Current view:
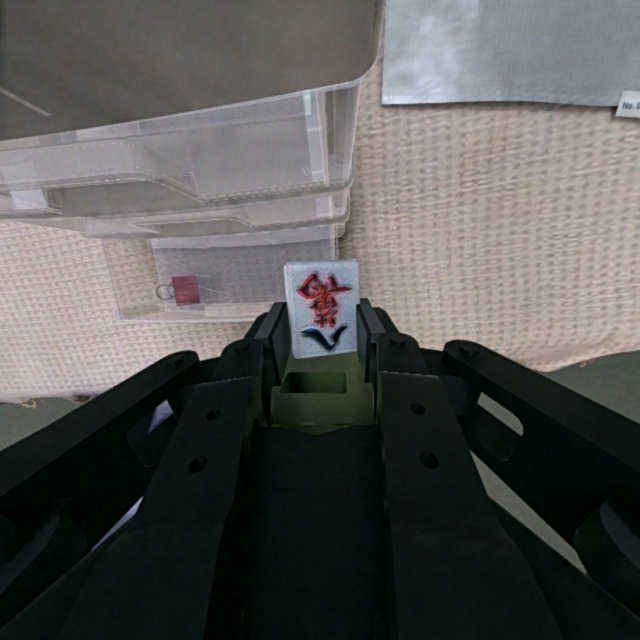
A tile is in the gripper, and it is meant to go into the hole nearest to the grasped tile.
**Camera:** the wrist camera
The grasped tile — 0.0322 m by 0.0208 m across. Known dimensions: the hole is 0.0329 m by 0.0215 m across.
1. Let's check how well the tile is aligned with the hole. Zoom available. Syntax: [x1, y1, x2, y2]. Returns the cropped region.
[200, 200, 420, 420]
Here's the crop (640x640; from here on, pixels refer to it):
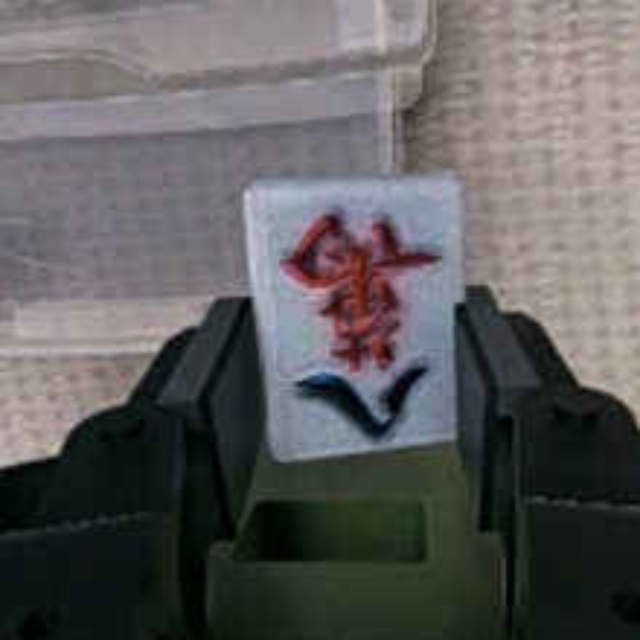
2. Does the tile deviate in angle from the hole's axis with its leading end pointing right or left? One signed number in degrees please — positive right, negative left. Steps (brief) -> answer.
Leading end at (360, 433)
30 mm back along its center line: (351, 258)
If it were straight, that would be at (353, 258)
The difference has a component of 2.2 px left
At about 6.14 px/mm, that's 2.2 / 6.14 = 0.4 mm
Its back end leans asin(0.4 / 30) = 1° that way, so its leading end points right
So: 1
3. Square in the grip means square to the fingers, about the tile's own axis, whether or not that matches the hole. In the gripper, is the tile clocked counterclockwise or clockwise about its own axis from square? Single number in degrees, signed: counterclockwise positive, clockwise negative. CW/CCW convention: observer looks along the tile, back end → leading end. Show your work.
Across its leading end, its midline runs from (267, 444) to (447, 422)
Square in the fingers, that would run from (268, 437) to (453, 429)
So it's rolled about 14° counterclockwise
So: 14
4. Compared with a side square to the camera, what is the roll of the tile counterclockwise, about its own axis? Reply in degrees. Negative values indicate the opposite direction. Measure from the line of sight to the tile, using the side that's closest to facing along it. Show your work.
Across its leading end, its midline runs from (267, 444) to (447, 422)
Square to the camera, that would run from (267, 438) to (452, 428)
So it's rolled about 12° counterclockwise
So: 12
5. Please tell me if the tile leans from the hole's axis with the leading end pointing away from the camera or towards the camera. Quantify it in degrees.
1 degree towards
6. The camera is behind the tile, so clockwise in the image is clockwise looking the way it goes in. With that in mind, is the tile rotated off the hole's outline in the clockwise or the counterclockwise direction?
It's rotated off in the counterclockwise direction.
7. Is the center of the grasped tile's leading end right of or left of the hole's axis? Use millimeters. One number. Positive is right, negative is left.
5.4
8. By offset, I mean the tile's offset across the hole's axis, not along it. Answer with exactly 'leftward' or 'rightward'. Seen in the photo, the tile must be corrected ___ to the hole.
leftward
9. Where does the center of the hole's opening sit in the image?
(333, 529)
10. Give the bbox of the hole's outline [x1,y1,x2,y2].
[227, 501, 428, 563]
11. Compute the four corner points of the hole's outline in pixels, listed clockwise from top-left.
(256, 501), (424, 501), (428, 563), (227, 560)
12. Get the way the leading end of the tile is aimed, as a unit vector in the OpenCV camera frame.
[0.05, 0.98, 0.20]
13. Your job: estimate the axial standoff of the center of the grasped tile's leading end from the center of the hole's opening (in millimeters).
17.8
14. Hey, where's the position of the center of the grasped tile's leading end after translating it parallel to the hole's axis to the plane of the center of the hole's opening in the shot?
(363, 527)
